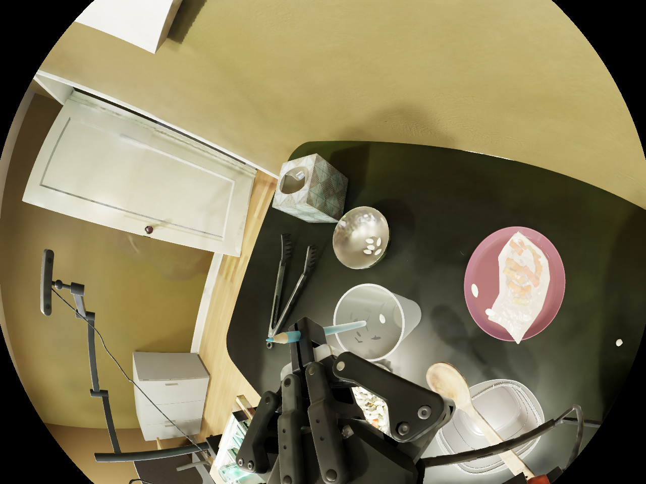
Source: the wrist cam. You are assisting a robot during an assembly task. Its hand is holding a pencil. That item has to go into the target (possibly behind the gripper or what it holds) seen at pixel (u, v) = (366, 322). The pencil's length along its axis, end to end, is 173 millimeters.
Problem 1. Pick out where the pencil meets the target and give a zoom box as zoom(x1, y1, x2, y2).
zoom(280, 240, 410, 370)
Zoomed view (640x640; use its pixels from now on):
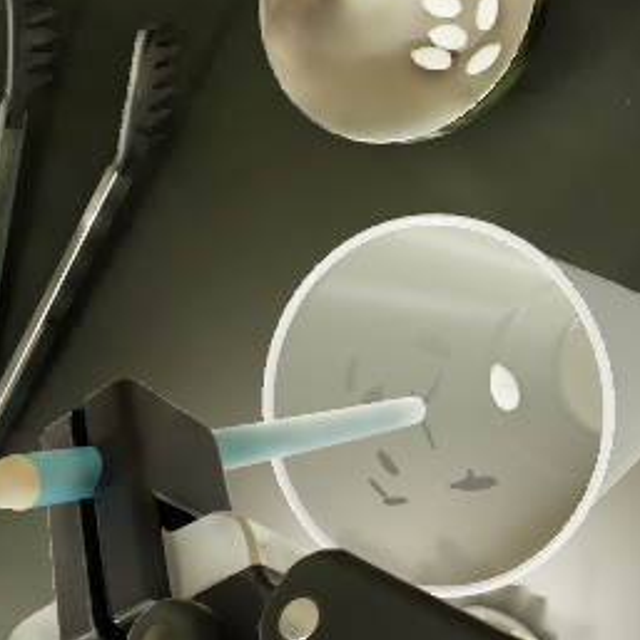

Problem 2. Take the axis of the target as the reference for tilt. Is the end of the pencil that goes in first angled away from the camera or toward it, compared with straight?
away

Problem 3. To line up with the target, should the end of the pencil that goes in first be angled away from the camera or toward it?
toward
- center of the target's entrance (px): (424, 408)
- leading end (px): (413, 409)
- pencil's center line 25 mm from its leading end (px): (380, 417)
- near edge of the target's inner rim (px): (601, 372)
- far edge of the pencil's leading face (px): (400, 412)
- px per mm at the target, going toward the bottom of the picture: 4.0
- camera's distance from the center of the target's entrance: 28.6 cm
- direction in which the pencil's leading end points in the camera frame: [0.46, 0.26, 0.85]
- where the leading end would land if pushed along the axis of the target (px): (423, 408)
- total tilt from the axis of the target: 11°
